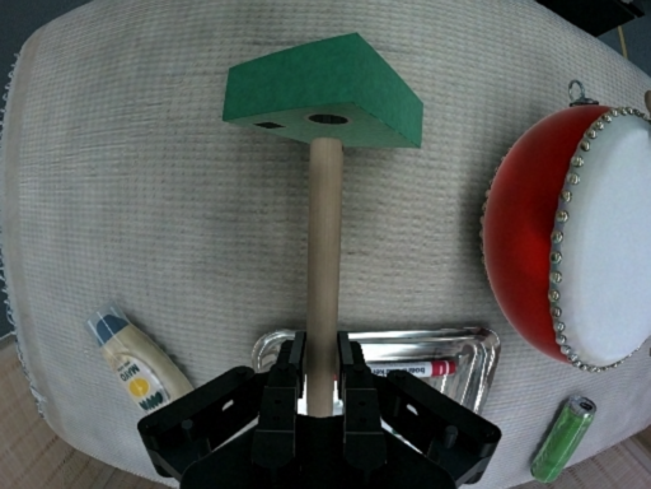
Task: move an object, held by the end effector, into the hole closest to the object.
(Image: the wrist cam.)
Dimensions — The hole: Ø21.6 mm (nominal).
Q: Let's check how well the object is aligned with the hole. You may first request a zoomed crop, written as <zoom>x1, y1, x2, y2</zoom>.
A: <zoom>250, 80, 440, 270</zoom>
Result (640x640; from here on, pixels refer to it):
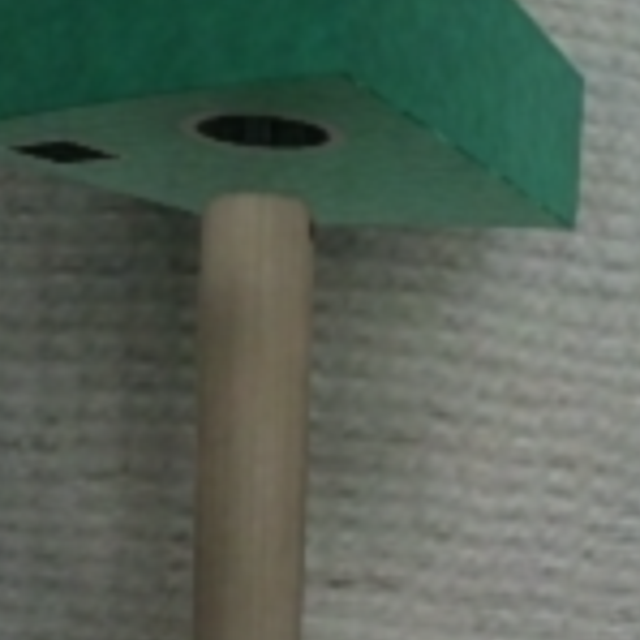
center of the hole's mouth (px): [262, 132]
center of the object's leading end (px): [258, 199]
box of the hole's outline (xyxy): [195, 115, 329, 148]
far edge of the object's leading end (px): [257, 208]
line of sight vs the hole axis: 76°
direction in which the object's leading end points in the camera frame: [0.03, -0.98, -0.17]
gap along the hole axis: 12.9 mm
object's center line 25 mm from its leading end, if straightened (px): [245, 364]
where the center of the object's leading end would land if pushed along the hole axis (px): [265, 117]
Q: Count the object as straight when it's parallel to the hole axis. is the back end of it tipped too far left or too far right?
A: right
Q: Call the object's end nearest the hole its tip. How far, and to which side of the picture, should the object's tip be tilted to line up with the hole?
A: 3° to the right
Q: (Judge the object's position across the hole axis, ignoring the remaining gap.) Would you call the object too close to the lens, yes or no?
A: Yes
